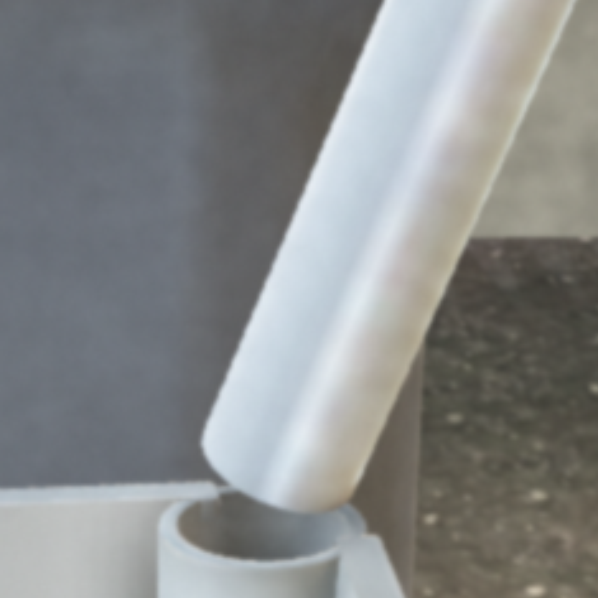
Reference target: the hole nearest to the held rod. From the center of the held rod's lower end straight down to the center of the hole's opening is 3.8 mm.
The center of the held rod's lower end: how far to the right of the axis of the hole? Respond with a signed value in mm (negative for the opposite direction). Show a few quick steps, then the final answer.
Bottom at (276, 466), hole at (263, 524)
Gap along the axis ≈ 3.8 mm
Pushed straight in, it lands at (275, 505)
Its miss has a component of 11.9 px right
Scale that way ≈ 11.31 px/mm
Offset = 11.9 / 11.31 = 1.1 mm
Answer: 1.1
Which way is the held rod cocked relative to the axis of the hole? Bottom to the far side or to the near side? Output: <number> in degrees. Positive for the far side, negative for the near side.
8
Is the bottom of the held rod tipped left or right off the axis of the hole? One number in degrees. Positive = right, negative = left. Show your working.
Bottom at (276, 466)
30 mm back along its center line: (400, 182)
If it were straight, that would be at (285, 143)
The difference has a component of 115.4 px right
At about 11.81 px/mm, that's 115.4 / 11.81 = 9.8 mm
Its top leans asin(9.8 / 30) = 19° that way, so its bottom points left
Answer: -19
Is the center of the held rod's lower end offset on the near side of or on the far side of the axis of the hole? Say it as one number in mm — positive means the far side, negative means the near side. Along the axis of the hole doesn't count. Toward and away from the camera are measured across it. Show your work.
Bottom at (276, 466), hole at (263, 524)
Gap along the axis ≈ 3.8 mm
Pushed straight in, it lands at (275, 505)
Its miss has a component of 18.5 px to the far side
Scale that way ≈ 4.62 px/mm
Offset = 18.5 / 4.62 = 4.0 mm
Answer: 4.0
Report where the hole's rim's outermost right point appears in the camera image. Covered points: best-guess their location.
(349, 526)
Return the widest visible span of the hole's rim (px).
169
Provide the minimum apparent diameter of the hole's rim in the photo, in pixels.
70
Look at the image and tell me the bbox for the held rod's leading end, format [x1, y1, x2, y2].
[200, 418, 352, 515]
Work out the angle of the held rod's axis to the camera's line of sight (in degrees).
61
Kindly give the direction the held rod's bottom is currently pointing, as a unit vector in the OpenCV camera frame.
[-0.39, 0.80, 0.45]
